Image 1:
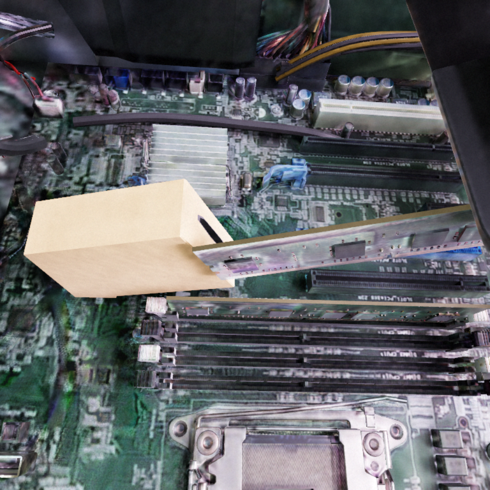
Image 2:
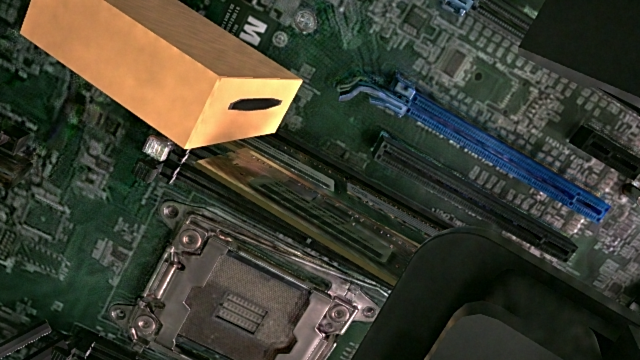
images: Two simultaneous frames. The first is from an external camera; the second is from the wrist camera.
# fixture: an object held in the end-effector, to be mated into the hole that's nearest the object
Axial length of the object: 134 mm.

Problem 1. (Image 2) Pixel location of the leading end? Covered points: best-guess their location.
(222, 155)

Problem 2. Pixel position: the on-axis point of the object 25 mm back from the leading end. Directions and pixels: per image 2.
(296, 199)

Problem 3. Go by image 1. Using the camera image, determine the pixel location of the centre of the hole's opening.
(215, 237)

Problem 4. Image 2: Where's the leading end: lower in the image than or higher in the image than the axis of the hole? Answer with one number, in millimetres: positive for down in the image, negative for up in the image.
18.1

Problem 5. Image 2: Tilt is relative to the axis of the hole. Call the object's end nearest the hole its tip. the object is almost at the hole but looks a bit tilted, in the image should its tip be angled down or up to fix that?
its tip should be angled up.

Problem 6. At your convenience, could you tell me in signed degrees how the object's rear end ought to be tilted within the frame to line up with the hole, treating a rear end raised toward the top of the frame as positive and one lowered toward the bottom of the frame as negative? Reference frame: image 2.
-4°

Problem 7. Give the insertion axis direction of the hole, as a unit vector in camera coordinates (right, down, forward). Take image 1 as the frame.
[-0.96, 0.10, 0.25]

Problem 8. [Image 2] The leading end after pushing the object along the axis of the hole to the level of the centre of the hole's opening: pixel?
(217, 152)

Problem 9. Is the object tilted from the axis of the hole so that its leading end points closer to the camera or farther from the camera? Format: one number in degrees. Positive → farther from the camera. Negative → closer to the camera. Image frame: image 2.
0

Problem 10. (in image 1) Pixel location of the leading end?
(208, 265)

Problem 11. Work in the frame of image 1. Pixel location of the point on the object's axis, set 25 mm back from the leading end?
(279, 255)

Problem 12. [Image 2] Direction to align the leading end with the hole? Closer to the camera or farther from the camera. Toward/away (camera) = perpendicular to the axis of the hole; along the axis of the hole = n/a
farther

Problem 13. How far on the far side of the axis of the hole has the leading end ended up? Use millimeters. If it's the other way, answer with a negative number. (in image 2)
-5.2

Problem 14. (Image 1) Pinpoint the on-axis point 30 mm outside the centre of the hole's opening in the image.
(292, 228)

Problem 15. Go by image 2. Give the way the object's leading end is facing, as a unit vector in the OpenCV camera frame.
[-0.85, -0.49, 0.18]

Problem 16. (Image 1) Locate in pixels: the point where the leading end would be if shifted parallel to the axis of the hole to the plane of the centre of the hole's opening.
(203, 266)

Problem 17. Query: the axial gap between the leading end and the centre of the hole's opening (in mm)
1.8

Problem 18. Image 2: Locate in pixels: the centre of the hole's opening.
(258, 104)
